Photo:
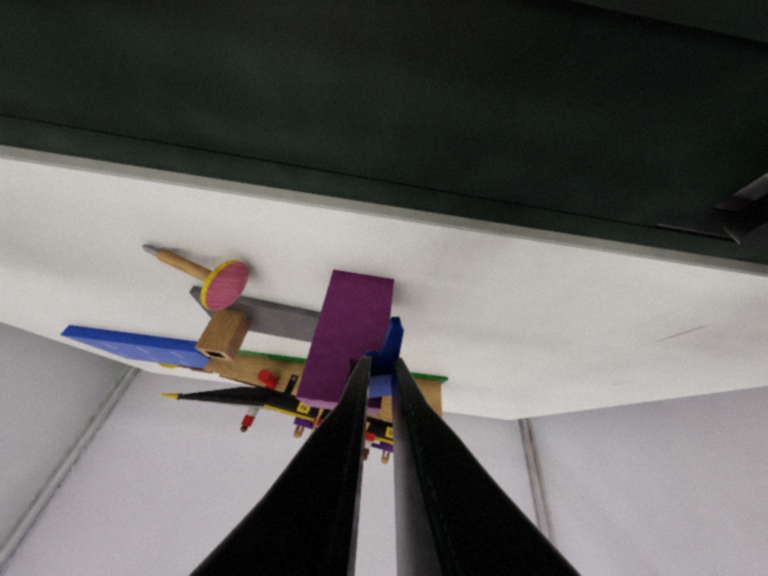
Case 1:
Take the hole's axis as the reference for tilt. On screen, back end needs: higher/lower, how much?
Lower, 10°
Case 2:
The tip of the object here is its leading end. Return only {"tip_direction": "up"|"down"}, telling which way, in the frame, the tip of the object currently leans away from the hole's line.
{"tip_direction": "down"}
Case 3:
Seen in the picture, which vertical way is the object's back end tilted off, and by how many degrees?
Up, 10°
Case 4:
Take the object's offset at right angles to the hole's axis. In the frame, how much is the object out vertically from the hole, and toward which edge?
8 mm, toward the bottom edge
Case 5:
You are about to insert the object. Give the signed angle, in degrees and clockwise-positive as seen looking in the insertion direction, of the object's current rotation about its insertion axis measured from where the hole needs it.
-13°
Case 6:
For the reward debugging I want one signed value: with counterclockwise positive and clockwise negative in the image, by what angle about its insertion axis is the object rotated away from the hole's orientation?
13°
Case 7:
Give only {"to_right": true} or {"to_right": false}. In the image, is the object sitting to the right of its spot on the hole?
{"to_right": true}
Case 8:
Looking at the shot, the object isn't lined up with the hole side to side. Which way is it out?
Right
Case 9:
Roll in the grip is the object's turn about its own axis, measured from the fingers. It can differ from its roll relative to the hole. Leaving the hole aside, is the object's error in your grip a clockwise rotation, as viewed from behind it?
No
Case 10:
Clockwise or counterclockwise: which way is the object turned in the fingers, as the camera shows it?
counterclockwise
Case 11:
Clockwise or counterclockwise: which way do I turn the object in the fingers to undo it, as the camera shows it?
clockwise
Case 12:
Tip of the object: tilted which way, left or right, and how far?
4° to the right
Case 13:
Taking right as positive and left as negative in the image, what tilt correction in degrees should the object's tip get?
-4°
